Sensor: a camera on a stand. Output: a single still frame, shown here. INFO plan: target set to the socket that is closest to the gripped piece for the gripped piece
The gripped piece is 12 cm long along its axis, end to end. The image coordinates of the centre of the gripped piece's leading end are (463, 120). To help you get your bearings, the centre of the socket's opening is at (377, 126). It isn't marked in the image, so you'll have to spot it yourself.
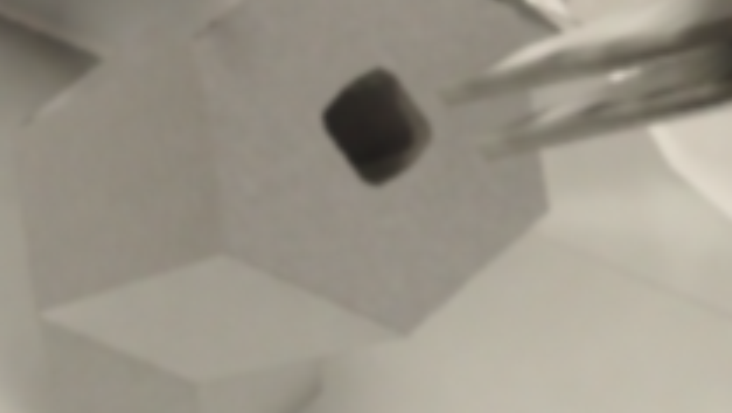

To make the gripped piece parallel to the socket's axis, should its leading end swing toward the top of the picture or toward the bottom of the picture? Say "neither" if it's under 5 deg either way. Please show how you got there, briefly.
Leading end at (463, 120)
30 mm back along its center line: (695, 48)
If it were straight, that would be at (693, 37)
The difference has a component of 10.5 px toward the bottom of the picture
At about 16.73 px/mm, that's 10.5 / 16.73 = 0.6 mm
Its tail end leans asin(0.6 / 30) = 1° that way, so its leading end points toward the top of the picture
So: neither
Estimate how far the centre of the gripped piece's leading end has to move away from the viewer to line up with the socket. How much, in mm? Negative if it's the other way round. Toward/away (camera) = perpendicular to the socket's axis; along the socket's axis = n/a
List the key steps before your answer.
Leading end at (463, 120), socket at (377, 126)
Gap along the axis ≈ 32.0 mm
Pushed straight in, it lands at (280, 186)
Its miss has a component of 112.6 px toward the viewer
Scale that way ≈ 11.07 px/mm
Offset = 112.6 / 11.07 = 10.2 mm
So: 10.2
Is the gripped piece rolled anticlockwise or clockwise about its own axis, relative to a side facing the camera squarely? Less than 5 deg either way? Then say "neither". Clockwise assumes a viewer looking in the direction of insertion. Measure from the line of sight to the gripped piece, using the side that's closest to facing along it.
Anticlockwise
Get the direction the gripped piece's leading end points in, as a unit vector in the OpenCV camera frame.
[-0.44, 0.13, 0.89]
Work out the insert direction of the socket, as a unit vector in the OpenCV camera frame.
[-0.44, 0.15, 0.89]
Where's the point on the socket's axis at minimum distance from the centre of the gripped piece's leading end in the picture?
(571, 53)
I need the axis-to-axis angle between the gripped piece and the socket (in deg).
1 deg
